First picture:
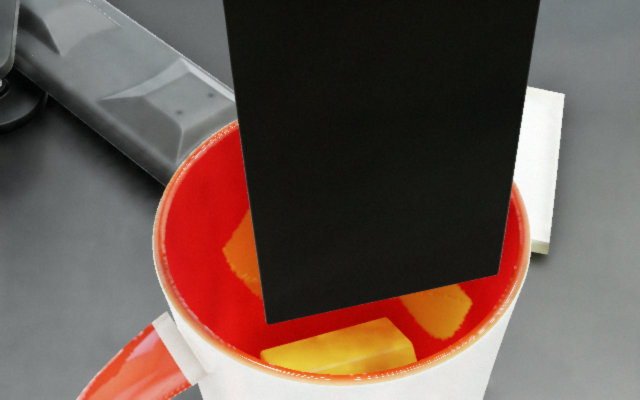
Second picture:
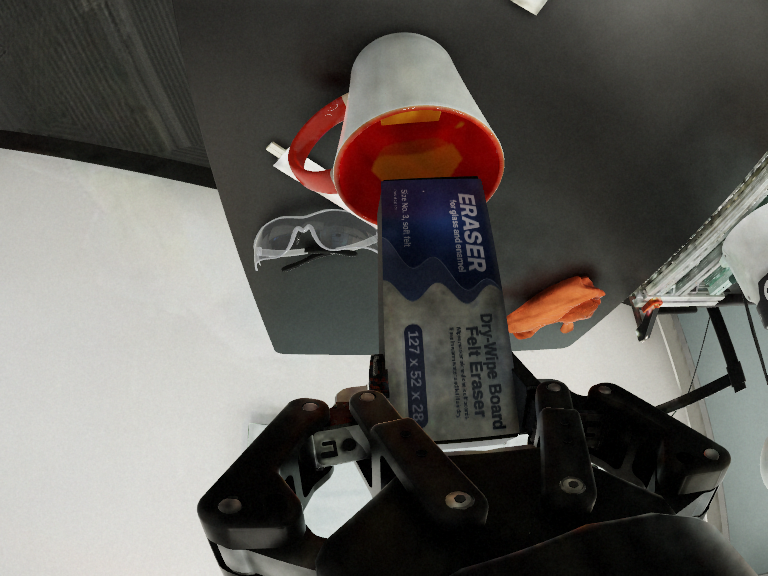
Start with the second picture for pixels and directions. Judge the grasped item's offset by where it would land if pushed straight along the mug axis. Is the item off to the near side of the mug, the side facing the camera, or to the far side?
far
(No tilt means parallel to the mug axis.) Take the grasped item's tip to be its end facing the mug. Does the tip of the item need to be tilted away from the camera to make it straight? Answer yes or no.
yes
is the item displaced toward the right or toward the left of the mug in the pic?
toward the right
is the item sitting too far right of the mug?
yes
